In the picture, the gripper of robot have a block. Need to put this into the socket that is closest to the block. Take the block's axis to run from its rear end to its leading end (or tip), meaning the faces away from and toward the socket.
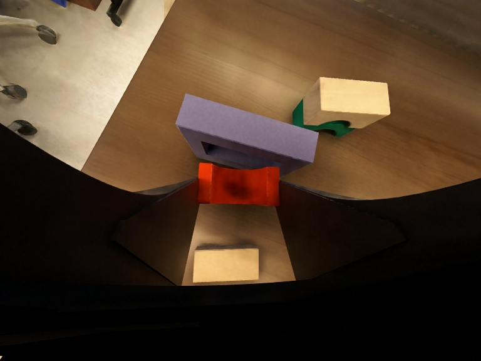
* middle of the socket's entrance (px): [240, 158]
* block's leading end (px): [238, 168]
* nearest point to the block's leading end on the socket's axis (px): [238, 168]
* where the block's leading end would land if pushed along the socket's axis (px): [241, 158]

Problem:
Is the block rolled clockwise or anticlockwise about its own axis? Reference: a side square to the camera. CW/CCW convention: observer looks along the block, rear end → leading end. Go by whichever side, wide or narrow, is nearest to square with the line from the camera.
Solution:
clockwise

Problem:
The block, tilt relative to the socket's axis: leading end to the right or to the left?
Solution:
left

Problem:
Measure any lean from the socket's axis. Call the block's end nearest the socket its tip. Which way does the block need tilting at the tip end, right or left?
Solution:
Right

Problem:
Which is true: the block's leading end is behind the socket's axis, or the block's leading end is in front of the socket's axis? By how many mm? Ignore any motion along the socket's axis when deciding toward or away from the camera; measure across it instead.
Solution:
Hard to tell from this view: probably between 5.0 mm in front and 8.0 mm behind. A closer look or another angle would help.
